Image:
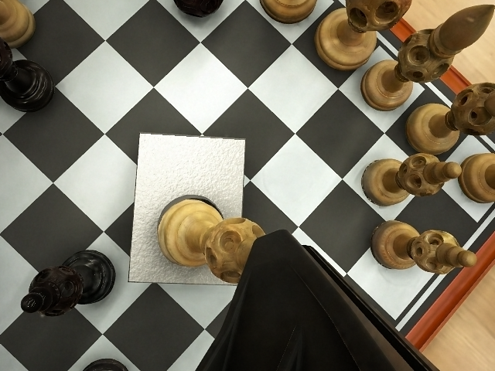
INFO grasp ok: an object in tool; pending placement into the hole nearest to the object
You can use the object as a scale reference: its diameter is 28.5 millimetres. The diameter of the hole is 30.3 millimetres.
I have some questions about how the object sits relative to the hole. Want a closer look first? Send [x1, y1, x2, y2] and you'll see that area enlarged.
[60, 110, 290, 340]
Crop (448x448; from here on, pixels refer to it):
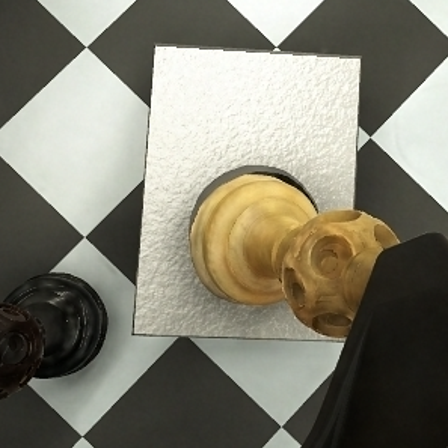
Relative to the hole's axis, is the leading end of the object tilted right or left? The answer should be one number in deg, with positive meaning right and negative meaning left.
-26
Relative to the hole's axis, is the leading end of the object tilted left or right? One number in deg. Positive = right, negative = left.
-26
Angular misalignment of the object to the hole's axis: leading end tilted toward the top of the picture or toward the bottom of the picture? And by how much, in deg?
5° up
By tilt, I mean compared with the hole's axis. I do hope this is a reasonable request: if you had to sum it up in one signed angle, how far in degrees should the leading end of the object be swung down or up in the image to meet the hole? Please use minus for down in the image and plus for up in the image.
-5°
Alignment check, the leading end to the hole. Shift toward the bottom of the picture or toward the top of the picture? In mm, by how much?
2 mm up
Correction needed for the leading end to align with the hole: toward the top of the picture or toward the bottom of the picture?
Up
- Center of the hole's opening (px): [254, 230]
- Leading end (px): [251, 238]
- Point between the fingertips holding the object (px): [435, 256]
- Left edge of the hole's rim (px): [187, 230]
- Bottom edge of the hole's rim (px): [253, 297]
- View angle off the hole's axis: 4°
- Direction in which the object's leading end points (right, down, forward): [-0.52, -0.01, 0.85]
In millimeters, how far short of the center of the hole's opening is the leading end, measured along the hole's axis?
Hard to tell when looking along the axis: about 3 to 21 mm. A look from the side would settle it.
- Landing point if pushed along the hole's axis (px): [253, 237]
